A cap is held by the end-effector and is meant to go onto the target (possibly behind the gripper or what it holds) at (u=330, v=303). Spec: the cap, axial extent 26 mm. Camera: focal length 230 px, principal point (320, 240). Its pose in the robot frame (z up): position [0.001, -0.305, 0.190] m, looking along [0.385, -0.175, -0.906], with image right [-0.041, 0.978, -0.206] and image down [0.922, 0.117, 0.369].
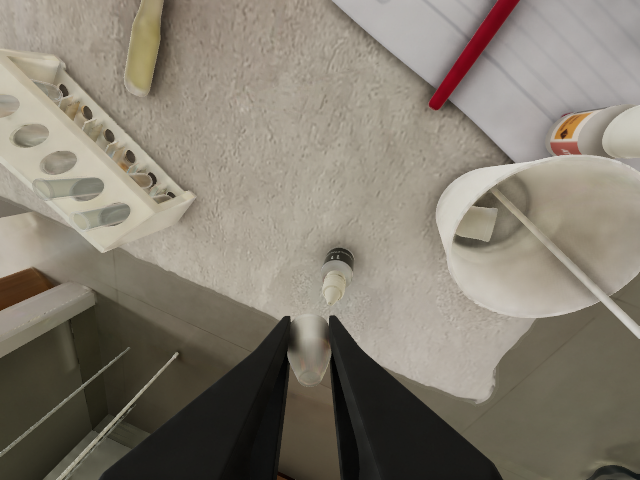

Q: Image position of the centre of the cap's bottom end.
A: (308, 329)
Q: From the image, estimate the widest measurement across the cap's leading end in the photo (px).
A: 41
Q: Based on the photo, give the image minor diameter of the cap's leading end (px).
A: 32
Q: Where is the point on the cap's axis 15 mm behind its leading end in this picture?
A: (309, 355)
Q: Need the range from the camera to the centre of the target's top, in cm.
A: 13.2 cm
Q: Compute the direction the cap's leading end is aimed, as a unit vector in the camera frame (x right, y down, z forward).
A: [-0.06, -0.37, 0.93]
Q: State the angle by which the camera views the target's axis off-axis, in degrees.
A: 38
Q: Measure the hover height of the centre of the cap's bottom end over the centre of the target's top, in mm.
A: 21
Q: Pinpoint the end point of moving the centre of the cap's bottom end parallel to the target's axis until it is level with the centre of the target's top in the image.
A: (318, 302)
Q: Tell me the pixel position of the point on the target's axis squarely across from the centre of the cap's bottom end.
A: (323, 330)
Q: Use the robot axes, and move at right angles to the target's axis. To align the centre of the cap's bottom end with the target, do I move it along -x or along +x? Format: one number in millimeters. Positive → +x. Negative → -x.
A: -1
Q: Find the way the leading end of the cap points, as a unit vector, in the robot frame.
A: [0.02, -0.27, -0.96]
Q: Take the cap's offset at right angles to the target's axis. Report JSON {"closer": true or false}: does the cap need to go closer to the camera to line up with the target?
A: {"closer": true}
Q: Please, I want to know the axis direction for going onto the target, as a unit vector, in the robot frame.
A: [0.00, 0.00, -1.00]
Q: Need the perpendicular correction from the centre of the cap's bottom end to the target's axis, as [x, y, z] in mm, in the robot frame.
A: [-0.9, 6.8, 0.0]
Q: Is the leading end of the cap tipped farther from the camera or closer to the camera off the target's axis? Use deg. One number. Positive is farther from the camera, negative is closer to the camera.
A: 4
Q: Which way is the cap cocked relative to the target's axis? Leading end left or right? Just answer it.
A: Left
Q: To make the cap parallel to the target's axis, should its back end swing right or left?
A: Left
